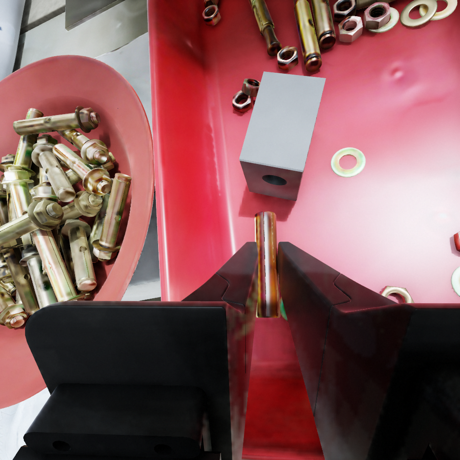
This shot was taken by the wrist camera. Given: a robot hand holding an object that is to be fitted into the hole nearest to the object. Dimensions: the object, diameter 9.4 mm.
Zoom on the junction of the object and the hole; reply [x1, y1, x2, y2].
[180, 160, 330, 310]
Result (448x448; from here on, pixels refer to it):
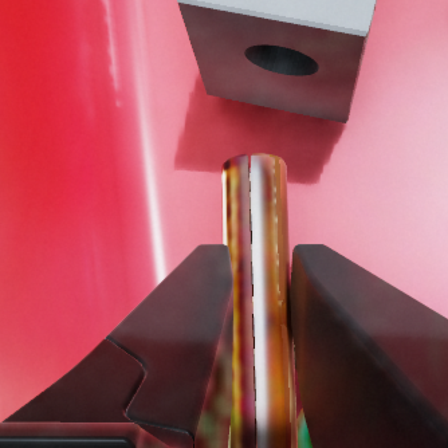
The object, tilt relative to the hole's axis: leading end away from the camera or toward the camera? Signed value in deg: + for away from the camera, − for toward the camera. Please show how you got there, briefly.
If it were straight, the object would be seen about 77° from end-on
It's seen about 69° from end-on
Its back end leans 77 - 69 = 8° toward the camera, so its leading end points away from the camera
Answer: 8
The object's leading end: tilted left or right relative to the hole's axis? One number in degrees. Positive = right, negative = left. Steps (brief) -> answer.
Leading end at (253, 164)
30 mm back along its center line: (259, 373)
If it were straight, that would be at (201, 366)
The difference has a component of 56.9 px right
At about 7.35 px/mm, that's 56.9 / 7.35 = 7.7 mm
Its back end leans asin(7.7 / 30) = 15° that way, so its leading end points left
Answer: -15
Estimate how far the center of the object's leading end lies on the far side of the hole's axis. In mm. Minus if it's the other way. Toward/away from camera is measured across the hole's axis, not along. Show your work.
Leading end at (253, 164), hole at (281, 60)
Gap along the axis ≈ 17.1 mm
Pushed straight in, it lands at (281, 55)
Its miss has a component of 5.6 px toward the camera
Scale that way ≈ 2.38 px/mm
Offset = 5.6 / 2.38 = 2.4 mm
Answer: -2.4
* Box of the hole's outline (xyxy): [244, 44, 318, 75]
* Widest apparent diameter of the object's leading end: 65 px
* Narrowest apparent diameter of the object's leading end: 23 px
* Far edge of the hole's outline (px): (278, 73)
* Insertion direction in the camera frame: [0.26, -0.96, 0.14]
